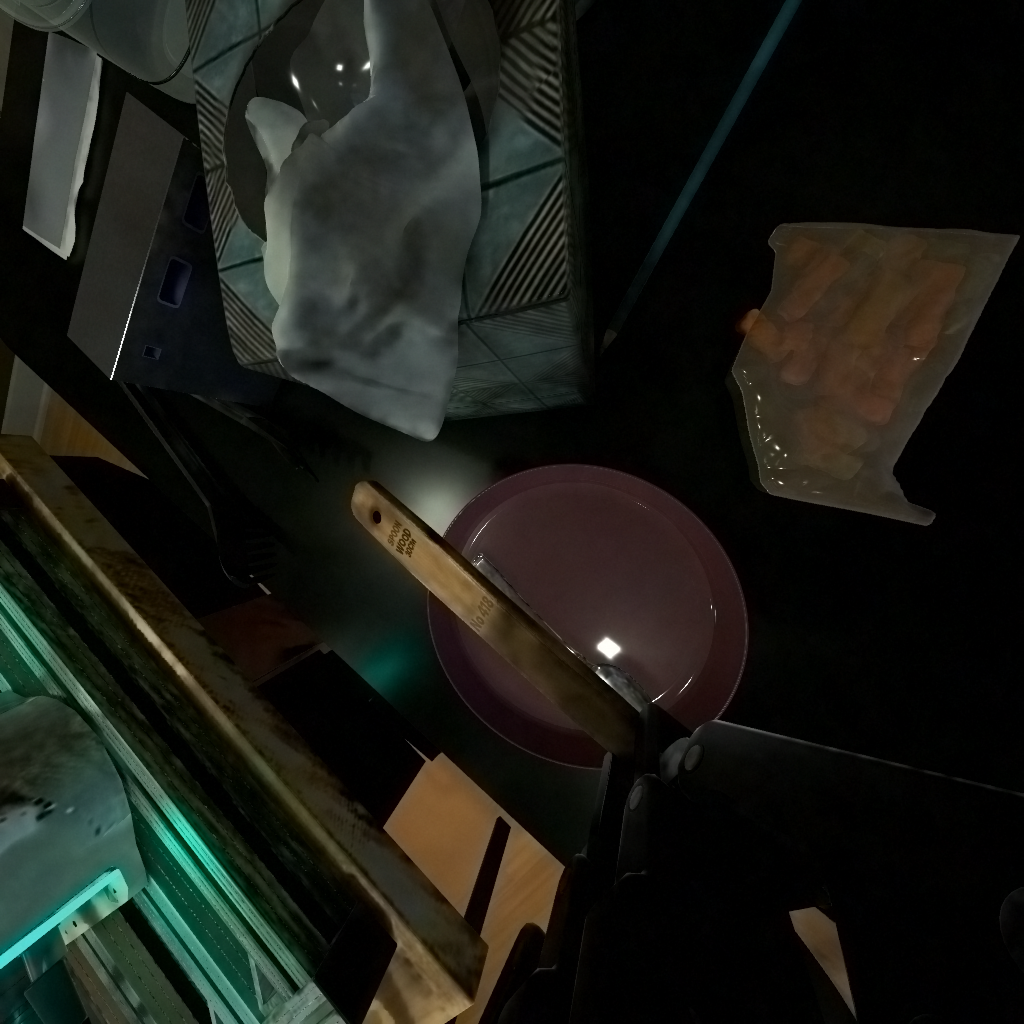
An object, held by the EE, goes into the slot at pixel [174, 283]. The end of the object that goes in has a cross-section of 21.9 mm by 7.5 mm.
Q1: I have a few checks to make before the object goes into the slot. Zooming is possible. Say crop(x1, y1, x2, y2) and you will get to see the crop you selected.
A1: crop(70, 140, 560, 630)
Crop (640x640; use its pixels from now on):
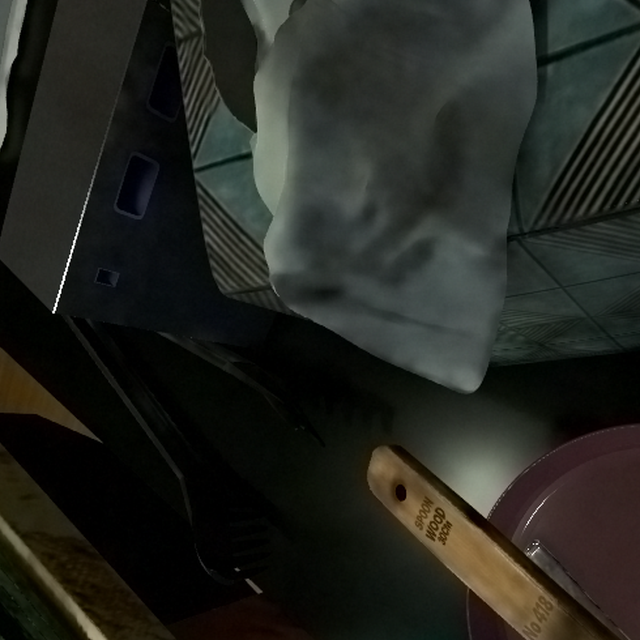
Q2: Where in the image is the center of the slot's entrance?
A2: [136, 186]
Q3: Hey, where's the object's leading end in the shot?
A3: [376, 460]
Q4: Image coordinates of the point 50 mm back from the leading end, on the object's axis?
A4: [459, 537]
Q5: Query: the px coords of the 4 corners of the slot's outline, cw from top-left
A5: [132, 153], [158, 166], [141, 217], [114, 207]
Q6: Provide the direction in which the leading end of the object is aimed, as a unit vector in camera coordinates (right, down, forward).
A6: [-0.74, -0.54, 0.39]
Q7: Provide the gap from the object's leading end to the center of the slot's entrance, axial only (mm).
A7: 156.8 mm
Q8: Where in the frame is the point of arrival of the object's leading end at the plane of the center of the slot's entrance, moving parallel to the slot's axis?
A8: [132, 234]
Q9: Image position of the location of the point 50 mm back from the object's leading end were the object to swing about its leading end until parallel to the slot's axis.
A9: [469, 546]
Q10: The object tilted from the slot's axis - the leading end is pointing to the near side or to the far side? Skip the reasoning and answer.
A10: Far side
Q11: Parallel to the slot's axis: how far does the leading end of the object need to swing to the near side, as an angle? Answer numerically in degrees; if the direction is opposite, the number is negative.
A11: 15
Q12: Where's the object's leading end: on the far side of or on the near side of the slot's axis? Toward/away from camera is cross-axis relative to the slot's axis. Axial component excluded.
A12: Far side
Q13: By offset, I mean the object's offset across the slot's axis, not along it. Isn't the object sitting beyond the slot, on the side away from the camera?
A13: Yes
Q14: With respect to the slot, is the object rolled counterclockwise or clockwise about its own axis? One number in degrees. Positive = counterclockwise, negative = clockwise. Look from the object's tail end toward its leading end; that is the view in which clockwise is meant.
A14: 9
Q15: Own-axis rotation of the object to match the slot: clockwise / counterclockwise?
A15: Clockwise
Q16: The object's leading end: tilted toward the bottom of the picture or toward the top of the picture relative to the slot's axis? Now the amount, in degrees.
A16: Down, 1°
